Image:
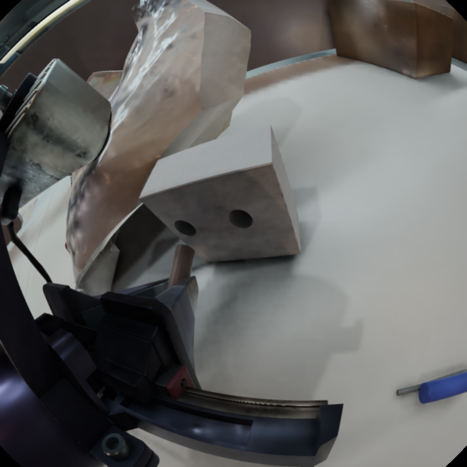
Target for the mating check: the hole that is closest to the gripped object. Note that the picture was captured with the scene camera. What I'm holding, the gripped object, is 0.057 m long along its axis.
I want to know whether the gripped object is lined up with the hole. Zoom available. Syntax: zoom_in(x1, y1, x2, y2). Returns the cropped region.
zoom_in(140, 190, 240, 290)
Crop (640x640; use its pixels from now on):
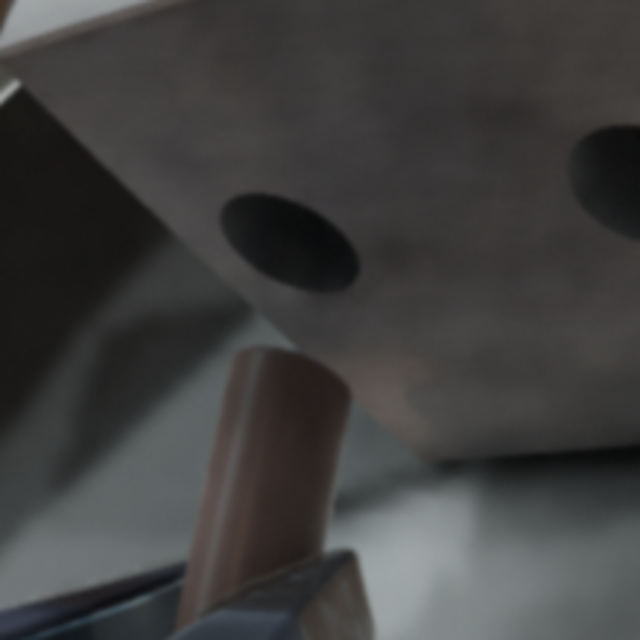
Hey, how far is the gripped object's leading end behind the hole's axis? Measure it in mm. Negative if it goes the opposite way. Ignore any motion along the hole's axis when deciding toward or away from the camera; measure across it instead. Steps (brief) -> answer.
Leading end at (293, 376), hole at (290, 245)
Gap along the axis ≈ 9.7 mm
Pushed straight in, it lands at (312, 300)
Its miss has a component of 47.3 px away from the viewer
Scale that way ≈ 4.66 px/mm
Offset = 47.3 / 4.66 = 10.2 mm
Answer: 10.2
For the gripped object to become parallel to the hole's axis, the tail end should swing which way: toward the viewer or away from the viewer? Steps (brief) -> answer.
If it were straight, the gripped object would be seen about 64° from end-on
It's seen about 68° from end-on
Its tail end leans 68 - 64 = 4° away from the viewer, so its leading end points toward the viewer
Answer: toward
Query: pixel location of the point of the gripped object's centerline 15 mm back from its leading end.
(267, 508)
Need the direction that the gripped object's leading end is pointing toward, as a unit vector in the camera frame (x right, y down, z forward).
[0.09, -0.88, 0.47]
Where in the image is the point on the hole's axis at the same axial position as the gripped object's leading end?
(268, 325)
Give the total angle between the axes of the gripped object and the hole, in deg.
4
